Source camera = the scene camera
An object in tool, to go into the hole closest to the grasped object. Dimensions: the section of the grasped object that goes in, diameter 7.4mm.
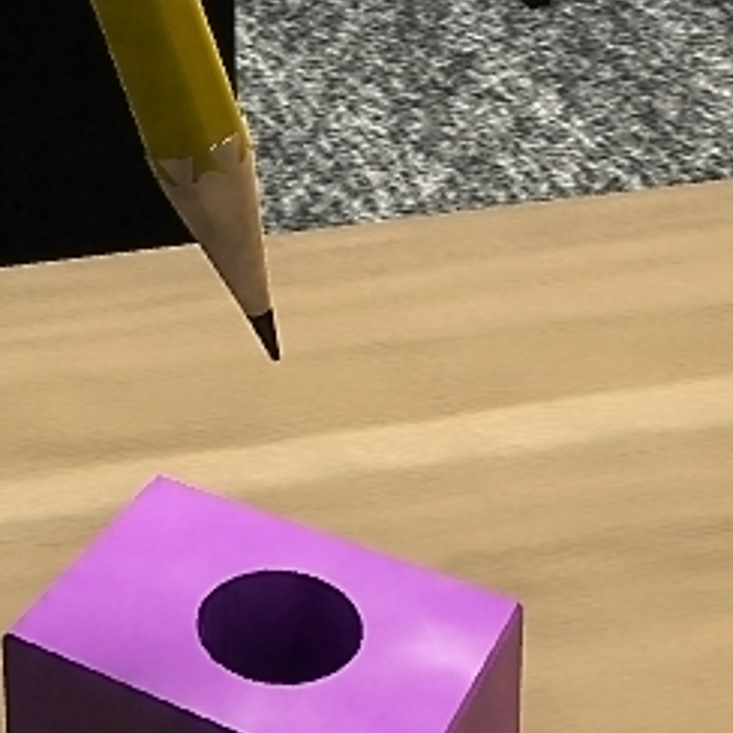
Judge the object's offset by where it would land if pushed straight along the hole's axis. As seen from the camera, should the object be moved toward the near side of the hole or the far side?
near

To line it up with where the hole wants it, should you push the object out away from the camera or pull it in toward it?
Pull in

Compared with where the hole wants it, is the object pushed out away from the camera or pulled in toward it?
Pushed out

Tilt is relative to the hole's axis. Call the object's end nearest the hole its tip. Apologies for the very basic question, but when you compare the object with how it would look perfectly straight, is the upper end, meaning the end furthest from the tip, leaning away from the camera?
Yes

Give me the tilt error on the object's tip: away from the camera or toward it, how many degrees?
Toward the camera, 3°

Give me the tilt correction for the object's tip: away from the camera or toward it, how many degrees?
Away from the camera, 3°

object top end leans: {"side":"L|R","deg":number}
{"side":"L","deg":18}

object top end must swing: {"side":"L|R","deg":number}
{"side":"R","deg":18}
